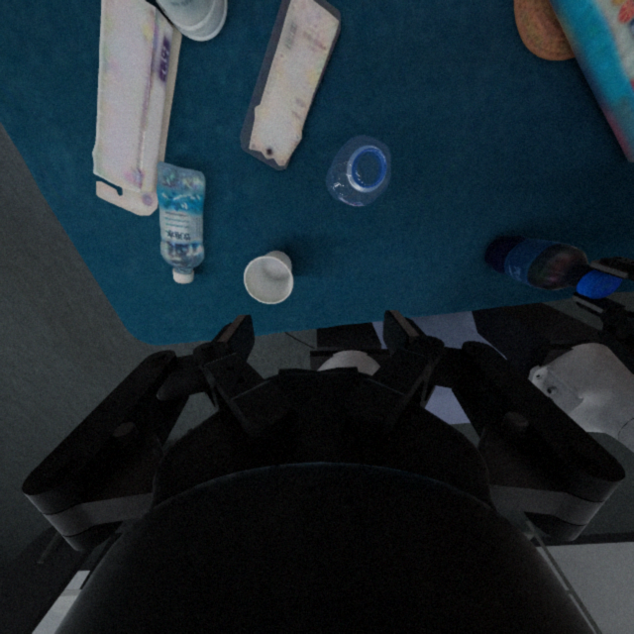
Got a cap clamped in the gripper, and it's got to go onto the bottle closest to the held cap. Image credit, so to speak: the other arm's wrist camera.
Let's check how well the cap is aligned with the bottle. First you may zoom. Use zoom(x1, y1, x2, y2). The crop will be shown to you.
zoom(530, 220, 630, 320)
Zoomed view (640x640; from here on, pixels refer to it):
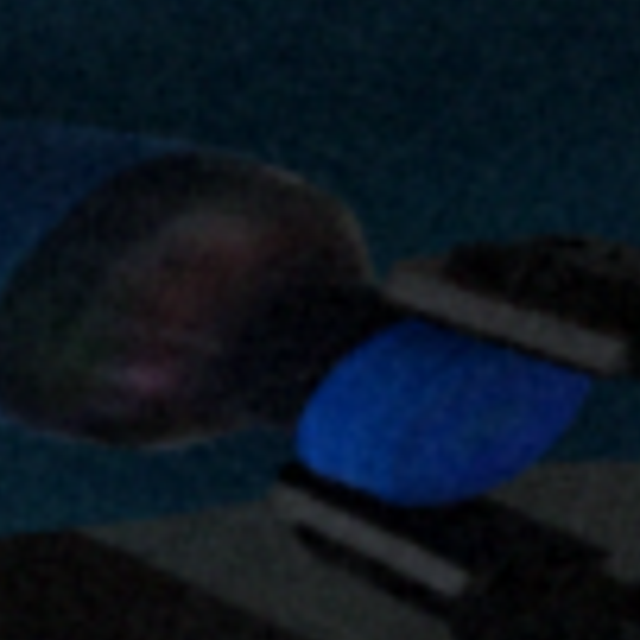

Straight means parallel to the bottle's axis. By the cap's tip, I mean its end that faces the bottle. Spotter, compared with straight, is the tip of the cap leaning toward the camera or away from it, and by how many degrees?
Toward the camera, 3°

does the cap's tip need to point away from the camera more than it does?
yes

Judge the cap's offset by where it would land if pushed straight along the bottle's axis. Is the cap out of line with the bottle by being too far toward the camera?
No

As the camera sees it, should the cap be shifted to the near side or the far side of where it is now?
the near side

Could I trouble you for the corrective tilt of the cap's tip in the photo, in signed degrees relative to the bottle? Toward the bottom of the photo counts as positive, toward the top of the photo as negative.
+4°

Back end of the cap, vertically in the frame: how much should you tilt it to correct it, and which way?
4°, up

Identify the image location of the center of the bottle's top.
[376, 375]

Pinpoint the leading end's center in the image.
[403, 391]

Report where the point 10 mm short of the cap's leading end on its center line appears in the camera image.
[462, 415]

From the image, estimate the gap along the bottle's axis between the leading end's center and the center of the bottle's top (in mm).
3

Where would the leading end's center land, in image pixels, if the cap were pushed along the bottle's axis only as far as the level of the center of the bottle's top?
[384, 385]

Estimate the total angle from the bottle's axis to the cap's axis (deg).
5
